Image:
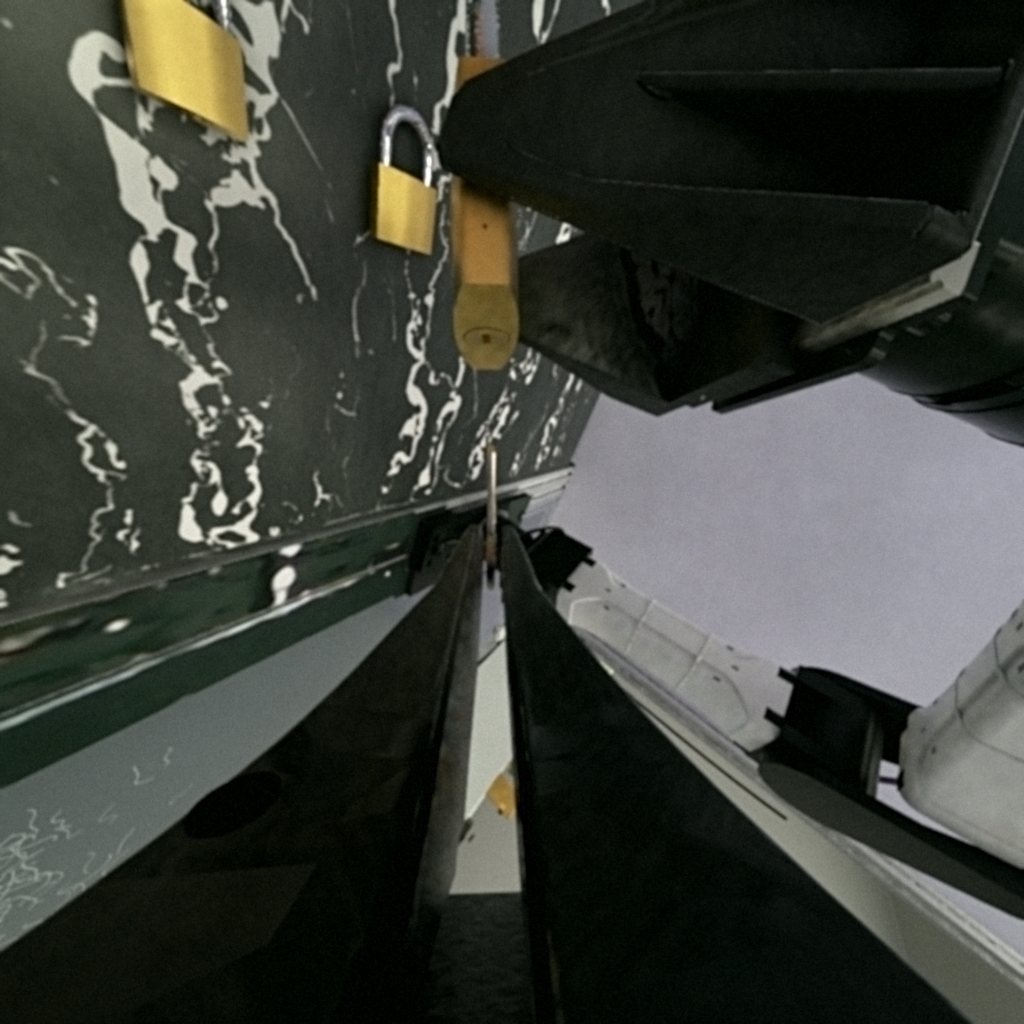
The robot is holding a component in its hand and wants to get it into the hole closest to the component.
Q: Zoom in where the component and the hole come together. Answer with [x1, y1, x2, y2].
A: [330, 250, 600, 520]
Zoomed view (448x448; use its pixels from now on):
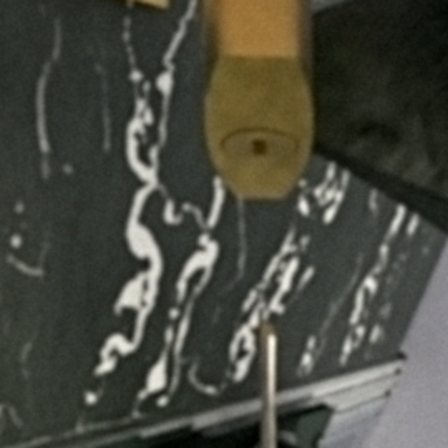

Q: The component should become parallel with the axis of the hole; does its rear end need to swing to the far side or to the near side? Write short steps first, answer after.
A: If it were straight, the component would be seen about 84° from end-on
It's seen about 89° from end-on
Its rear end leans 89 - 84 = 5° to the far side, so its leading end points to the near side
Final answer: near side

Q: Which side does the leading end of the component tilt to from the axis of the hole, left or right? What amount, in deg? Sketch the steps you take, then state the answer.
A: Leading end at x=267, y=325
20 mm back along its center line: x=267, y=441
If it were straight, that would be at x=268, y=443
The difference has a component of 1.1 px left
At about 5.8 px/mm, that's 1.1 / 5.8 = 0.2 mm
Its rear end leans asin(0.2 / 20) = 1° that way, so its leading end points right
Final answer: right, 1°

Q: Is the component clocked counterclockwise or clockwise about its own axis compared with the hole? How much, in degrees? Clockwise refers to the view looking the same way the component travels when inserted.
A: counterclockwise, 4°

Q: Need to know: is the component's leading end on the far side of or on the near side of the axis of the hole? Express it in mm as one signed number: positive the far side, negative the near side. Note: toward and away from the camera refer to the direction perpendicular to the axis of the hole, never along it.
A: 6.7

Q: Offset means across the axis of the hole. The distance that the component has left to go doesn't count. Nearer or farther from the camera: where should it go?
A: nearer
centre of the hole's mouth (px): x=259, y=147
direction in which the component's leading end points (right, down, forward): [0.01, -0.99, -0.16]
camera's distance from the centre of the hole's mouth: 9.9 cm
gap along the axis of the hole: 26.1 mm
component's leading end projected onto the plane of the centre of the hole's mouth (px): x=264, y=164
